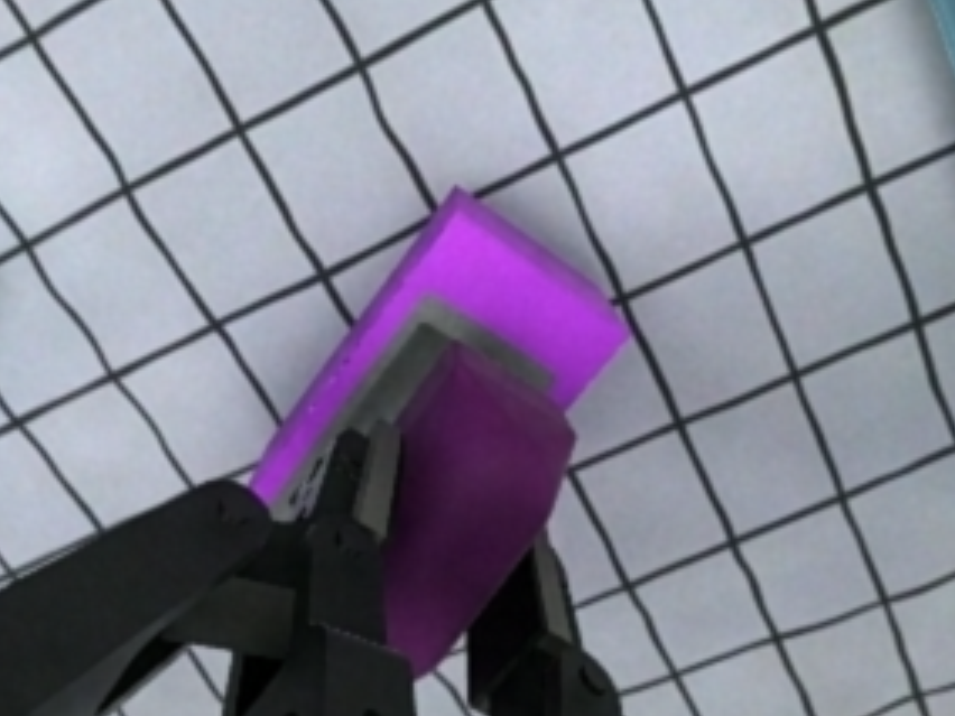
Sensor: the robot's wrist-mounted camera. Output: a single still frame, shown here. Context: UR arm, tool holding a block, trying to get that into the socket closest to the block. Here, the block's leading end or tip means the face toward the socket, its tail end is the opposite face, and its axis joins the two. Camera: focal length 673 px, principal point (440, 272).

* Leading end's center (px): (433, 474)
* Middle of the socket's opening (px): (404, 448)
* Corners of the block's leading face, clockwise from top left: (454, 334), (562, 404), (414, 604), (307, 543)
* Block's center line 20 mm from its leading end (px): (438, 520)
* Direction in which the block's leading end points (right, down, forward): [-0.06, -0.18, 0.98]
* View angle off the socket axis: 31 deg
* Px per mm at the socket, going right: 3.9
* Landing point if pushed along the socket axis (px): (435, 442)
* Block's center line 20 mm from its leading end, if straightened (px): (431, 528)
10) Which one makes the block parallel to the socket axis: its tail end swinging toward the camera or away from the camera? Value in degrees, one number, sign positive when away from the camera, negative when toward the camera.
6
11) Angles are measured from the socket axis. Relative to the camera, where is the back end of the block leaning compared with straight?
Toward the camera
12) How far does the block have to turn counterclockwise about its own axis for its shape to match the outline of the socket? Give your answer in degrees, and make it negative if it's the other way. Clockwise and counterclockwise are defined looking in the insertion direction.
-1
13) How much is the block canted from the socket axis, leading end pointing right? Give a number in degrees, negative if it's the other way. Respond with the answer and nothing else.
-4
